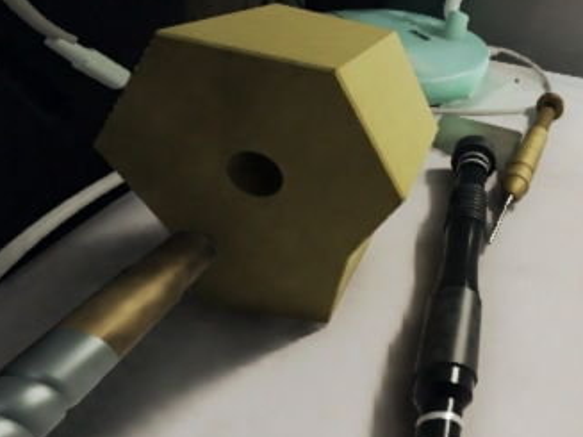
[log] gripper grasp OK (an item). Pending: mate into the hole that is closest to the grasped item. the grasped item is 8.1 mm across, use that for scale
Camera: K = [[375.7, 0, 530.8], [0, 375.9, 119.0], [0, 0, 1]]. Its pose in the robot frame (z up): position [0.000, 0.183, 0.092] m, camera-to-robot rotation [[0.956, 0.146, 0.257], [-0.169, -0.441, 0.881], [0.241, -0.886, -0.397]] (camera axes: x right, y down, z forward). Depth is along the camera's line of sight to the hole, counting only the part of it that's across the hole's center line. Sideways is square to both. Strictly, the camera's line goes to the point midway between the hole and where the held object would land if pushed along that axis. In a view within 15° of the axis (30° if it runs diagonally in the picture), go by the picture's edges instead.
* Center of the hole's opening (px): (255, 174)
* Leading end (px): (199, 241)
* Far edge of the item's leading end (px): (188, 250)
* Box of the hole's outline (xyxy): [226, 151, 283, 196]
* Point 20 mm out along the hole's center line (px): (155, 259)
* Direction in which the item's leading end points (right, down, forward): [0.02, -0.45, 0.89]
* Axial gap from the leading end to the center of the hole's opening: 8 mm
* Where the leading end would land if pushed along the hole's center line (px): (234, 209)

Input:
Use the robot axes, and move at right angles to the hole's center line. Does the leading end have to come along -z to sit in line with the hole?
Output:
No

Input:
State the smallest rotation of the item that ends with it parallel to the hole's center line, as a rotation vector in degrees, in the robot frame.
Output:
[-3, 0, 2]

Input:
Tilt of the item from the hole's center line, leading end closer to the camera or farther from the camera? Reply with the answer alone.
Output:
Closer

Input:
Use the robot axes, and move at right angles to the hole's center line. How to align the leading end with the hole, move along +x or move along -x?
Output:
+x

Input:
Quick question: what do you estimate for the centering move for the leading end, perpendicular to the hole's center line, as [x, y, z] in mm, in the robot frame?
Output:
[4.0, -0.6, 8.8]

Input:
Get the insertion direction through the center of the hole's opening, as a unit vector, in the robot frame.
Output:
[0.15, 0.99, 0.00]

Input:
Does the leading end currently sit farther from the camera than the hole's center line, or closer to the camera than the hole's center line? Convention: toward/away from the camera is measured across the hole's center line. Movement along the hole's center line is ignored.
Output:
Farther

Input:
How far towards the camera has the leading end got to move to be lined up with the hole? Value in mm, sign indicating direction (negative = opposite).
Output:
9
